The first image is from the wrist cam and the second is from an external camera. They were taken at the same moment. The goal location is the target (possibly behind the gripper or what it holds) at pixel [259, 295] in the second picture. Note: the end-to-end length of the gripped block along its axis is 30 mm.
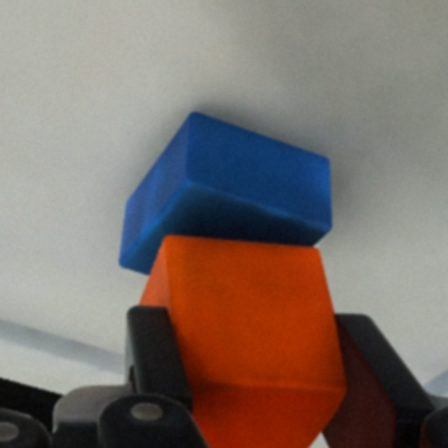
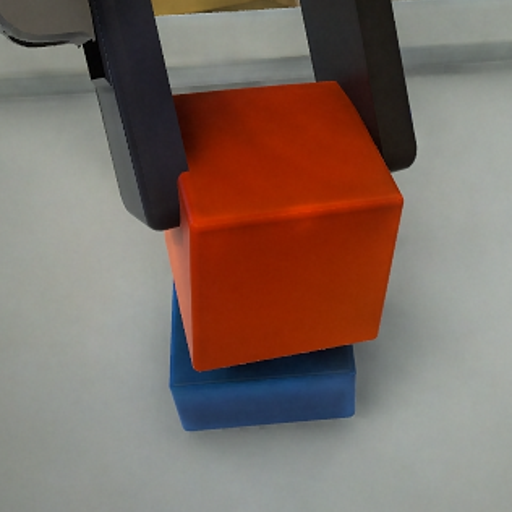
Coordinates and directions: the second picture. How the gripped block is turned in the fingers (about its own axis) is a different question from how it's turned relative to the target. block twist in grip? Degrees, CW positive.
+8°
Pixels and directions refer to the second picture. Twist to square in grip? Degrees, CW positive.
-8°
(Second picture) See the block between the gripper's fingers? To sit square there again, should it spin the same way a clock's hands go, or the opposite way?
It should spin the opposite way to a clock's hands, by 8°.
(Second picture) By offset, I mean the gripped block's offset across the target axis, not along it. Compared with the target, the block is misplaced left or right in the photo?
Right
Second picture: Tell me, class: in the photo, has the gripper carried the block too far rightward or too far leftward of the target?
It has carried it too far rightward.
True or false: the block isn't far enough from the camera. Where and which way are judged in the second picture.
True
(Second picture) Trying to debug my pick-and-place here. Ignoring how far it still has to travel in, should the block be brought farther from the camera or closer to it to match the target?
Farther
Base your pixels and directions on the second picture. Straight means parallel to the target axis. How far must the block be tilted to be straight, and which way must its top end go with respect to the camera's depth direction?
7 degrees, top end toward the camera
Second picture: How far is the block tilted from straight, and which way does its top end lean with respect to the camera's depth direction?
7 degrees, top end away from the camera
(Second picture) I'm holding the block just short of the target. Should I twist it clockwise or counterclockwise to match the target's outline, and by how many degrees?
Clockwise, 11 degrees.
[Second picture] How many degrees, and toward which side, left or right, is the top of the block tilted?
7 degrees, right
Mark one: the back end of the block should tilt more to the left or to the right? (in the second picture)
left
